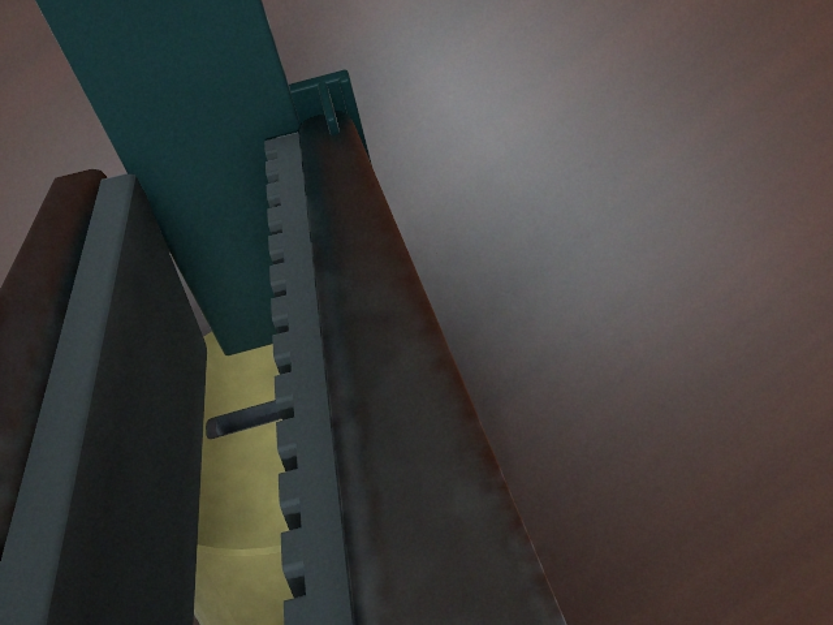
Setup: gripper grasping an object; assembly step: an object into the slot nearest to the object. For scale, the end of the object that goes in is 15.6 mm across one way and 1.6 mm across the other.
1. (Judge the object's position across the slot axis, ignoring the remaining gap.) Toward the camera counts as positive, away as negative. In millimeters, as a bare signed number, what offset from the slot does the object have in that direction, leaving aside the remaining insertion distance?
3.3

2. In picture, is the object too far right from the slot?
Yes

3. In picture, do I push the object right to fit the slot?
No

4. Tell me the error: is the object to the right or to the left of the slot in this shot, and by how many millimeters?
To the right, 3.8 millimeters

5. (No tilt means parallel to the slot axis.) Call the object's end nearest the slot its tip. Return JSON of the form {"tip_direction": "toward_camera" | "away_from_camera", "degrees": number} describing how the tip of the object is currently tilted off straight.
{"tip_direction": "away_from_camera", "degrees": 14.1}

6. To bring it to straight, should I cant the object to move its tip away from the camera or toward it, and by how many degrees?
Tip toward the camera, 14.1°

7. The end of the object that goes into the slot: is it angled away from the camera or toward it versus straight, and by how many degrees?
Away from the camera, 14.1°
